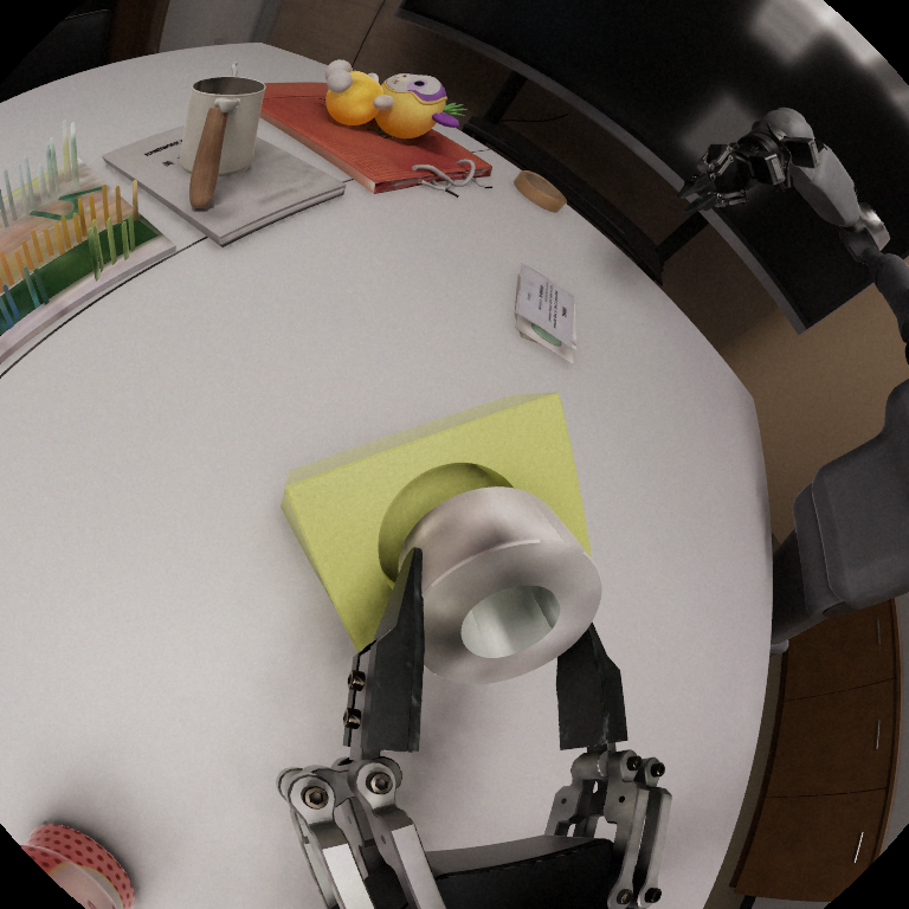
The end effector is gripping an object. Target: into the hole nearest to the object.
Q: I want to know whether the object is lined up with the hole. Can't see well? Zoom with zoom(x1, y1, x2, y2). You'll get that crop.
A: zoom(300, 370, 590, 660)
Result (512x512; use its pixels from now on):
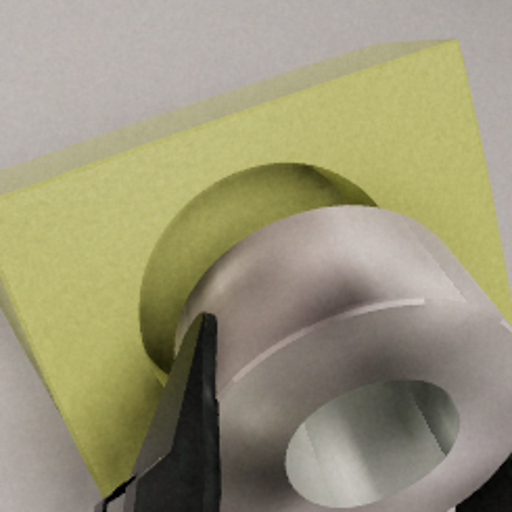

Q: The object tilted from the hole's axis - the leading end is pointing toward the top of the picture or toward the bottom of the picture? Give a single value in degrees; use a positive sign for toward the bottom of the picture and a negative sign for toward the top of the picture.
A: -16

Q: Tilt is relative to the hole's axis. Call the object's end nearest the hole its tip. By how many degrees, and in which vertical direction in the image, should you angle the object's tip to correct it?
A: 16° down
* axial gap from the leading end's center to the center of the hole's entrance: 15 mm
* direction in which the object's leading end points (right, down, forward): [-0.21, -0.38, 0.90]
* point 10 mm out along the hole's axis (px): (297, 317)

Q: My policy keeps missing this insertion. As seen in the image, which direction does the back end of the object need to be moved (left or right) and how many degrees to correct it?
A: Right, 8 degrees
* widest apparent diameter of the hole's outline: 281 px
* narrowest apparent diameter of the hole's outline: 249 px
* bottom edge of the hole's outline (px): (279, 428)

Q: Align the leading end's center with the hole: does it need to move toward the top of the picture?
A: yes

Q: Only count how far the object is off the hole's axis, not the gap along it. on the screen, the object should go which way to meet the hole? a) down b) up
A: b
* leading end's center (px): (325, 337)
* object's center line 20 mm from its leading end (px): (353, 401)
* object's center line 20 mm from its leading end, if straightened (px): (370, 373)
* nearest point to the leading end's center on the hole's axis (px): (307, 325)
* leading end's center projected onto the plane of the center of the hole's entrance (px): (297, 315)
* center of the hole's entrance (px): (279, 303)
